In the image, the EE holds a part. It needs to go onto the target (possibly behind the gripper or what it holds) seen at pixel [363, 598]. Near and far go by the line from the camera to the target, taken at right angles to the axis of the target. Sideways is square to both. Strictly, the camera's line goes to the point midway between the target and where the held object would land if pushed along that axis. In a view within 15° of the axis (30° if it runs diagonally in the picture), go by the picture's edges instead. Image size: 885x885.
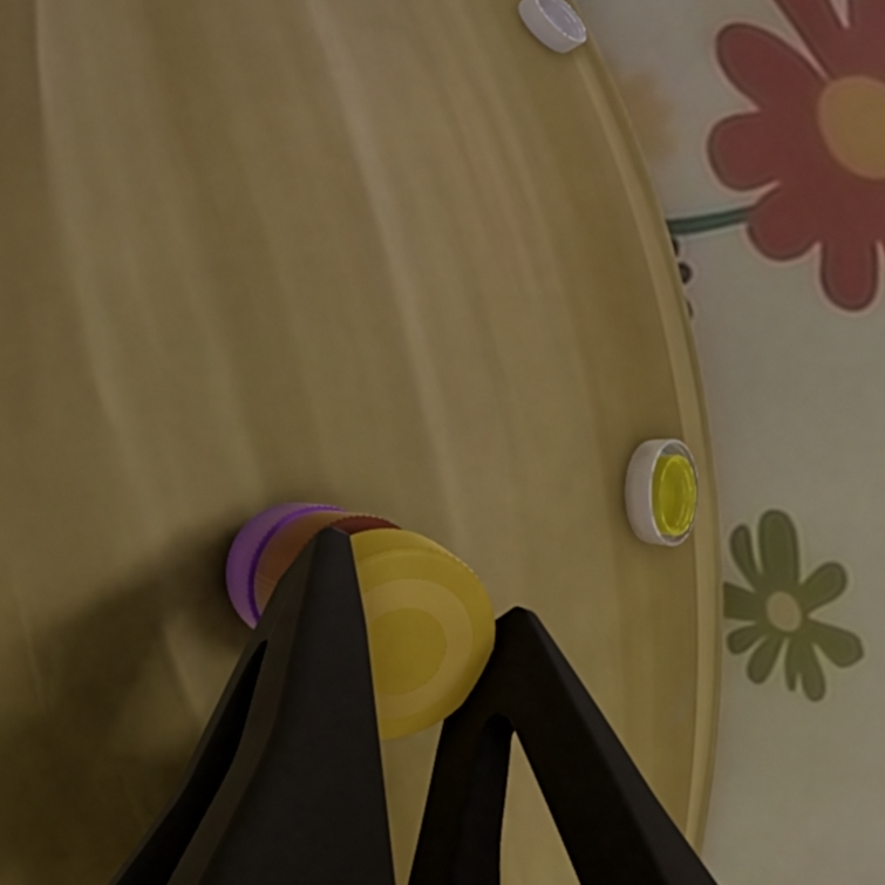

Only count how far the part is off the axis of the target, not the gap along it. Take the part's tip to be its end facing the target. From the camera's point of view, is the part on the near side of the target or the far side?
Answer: The near side.
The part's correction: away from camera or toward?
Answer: Away from the camera.
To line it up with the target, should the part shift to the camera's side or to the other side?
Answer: the other side
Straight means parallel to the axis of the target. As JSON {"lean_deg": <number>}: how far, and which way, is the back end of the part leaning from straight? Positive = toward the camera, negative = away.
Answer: {"lean_deg": 8}
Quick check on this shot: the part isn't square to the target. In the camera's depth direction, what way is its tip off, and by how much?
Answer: Away from the camera, 8°
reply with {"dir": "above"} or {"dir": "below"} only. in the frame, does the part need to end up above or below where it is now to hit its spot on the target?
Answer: {"dir": "above"}
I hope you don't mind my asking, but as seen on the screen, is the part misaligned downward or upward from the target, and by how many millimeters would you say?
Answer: Downward, 2.8 mm
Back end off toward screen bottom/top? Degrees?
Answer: Toward screen bottom, 14°
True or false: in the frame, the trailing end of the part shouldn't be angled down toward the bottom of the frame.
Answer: True
